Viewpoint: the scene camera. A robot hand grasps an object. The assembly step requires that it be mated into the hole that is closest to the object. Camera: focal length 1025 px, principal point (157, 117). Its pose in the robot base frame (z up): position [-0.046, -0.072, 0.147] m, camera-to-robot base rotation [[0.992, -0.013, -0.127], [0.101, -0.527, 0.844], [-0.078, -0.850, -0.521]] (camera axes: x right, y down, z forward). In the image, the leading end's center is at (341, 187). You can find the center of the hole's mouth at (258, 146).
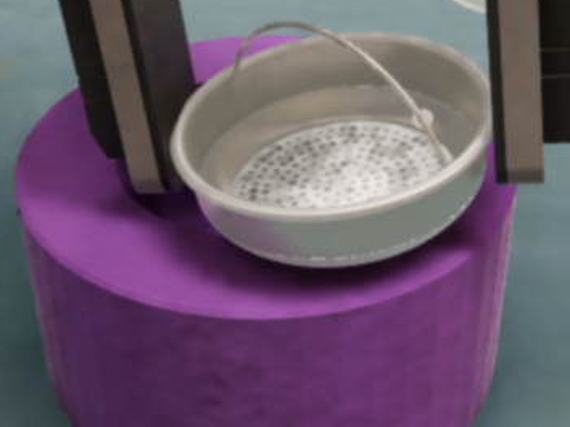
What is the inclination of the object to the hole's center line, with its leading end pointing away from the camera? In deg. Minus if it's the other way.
1
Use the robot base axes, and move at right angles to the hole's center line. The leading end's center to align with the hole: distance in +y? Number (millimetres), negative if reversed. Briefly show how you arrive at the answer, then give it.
Move right ≈ -14.1 mm, along [1.00, -0.01, 0.00]
Move away from the camera ≈ 17.1 mm, along [0.01, 1.00, 0.00]
y: -14.1 × -0.01 + 17.1 × 1.0 = 17.2 mm
Final answer: 17.2
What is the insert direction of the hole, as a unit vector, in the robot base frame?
[0.00, 0.00, -1.00]
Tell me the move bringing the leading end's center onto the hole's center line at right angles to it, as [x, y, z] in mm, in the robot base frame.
[-14.0, 17.2, 0.0]
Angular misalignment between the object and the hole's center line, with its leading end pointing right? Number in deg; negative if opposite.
9
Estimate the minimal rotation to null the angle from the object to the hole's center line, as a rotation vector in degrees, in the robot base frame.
[-1, 9, 0]
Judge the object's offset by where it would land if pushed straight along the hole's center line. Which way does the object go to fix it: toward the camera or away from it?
Away from the camera, 17.1 mm.
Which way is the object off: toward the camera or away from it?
Toward the camera, 17.1 mm.
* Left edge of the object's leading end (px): (216, 202)
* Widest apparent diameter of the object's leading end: 259 px
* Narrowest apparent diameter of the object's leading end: 155 px
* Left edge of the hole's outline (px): (114, 146)
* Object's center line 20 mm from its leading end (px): (323, 86)
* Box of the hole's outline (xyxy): [113, 74, 409, 237]
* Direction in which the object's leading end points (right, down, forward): [0.23, 0.83, 0.52]
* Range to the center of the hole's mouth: 18.9 cm
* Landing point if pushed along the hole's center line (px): (340, 201)
